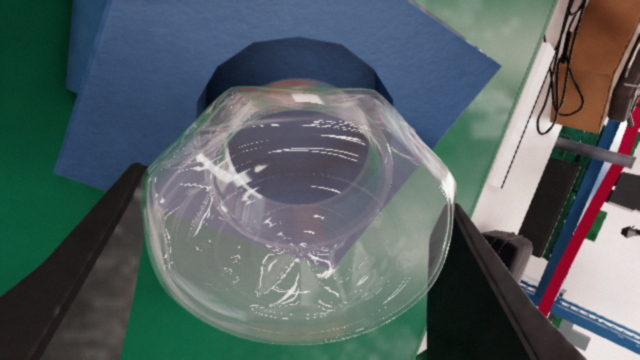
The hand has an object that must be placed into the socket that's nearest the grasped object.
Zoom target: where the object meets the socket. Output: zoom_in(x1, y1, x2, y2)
zoom_in(100, 0, 440, 340)
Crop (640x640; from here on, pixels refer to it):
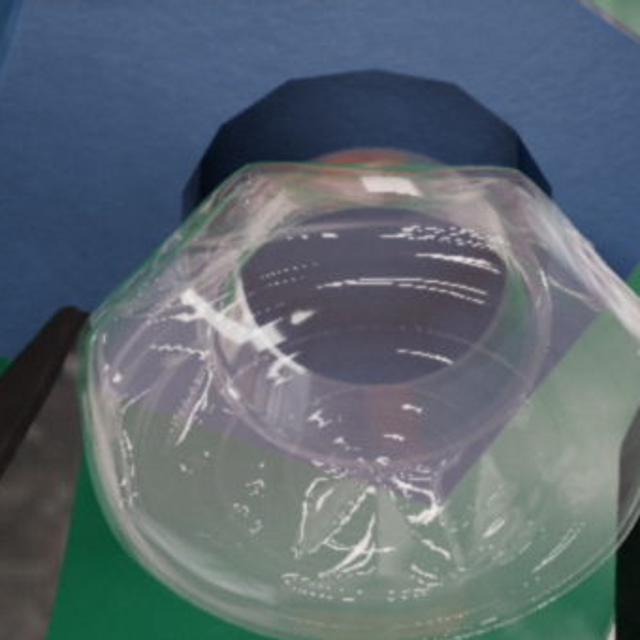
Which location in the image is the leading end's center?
(374, 280)
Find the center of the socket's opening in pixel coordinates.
(370, 257)
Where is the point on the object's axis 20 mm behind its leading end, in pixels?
(376, 359)
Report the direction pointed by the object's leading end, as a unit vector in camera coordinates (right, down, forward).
[-0.05, -0.57, 0.82]
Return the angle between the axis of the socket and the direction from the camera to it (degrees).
29
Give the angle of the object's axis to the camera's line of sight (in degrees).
30
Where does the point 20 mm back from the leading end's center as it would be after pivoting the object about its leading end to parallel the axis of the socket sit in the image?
(385, 360)
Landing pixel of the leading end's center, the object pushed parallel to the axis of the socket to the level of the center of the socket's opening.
(371, 257)
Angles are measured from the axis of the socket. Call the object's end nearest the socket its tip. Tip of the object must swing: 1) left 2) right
1
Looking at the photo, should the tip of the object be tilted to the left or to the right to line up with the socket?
To the left.
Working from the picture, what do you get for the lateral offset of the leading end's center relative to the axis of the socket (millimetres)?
0.2
